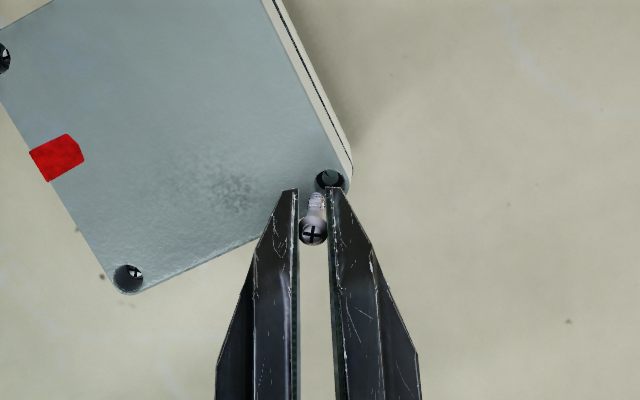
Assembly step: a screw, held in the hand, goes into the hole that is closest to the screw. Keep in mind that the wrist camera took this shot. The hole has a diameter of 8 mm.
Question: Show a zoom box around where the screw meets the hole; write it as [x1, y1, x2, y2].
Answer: [240, 130, 350, 240]
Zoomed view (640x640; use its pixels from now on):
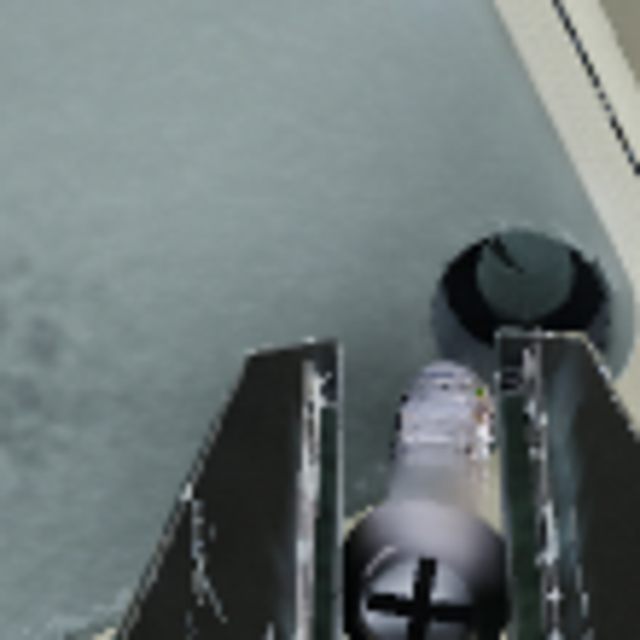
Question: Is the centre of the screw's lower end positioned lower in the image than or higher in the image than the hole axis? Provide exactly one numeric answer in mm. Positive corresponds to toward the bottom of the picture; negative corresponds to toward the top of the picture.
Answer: 3.2
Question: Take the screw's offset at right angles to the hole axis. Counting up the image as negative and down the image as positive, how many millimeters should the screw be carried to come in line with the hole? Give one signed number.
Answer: -3.2 mm
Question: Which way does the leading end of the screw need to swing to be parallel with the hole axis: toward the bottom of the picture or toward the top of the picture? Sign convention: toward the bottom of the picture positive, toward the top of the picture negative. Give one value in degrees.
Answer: 4.7
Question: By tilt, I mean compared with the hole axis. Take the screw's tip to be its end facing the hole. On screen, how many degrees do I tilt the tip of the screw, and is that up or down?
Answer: 4.7°, down
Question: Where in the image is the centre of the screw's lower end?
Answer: [446, 400]
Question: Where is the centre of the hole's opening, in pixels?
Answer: [519, 320]
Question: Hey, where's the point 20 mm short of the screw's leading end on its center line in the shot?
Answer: [425, 569]
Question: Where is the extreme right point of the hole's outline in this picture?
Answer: [610, 321]
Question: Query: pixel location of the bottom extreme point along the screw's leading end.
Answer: [446, 444]
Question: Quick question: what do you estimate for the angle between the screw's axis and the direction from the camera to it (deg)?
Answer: 19.9°
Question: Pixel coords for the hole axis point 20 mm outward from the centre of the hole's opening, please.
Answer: [506, 439]
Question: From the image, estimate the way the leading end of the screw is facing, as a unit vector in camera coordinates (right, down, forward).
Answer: [0.04, -0.34, 0.94]
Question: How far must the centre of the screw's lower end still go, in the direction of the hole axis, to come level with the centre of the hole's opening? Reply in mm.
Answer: Can't tell exactly from nearly end-on: probably 0 to 10 mm. A side view would settle it.
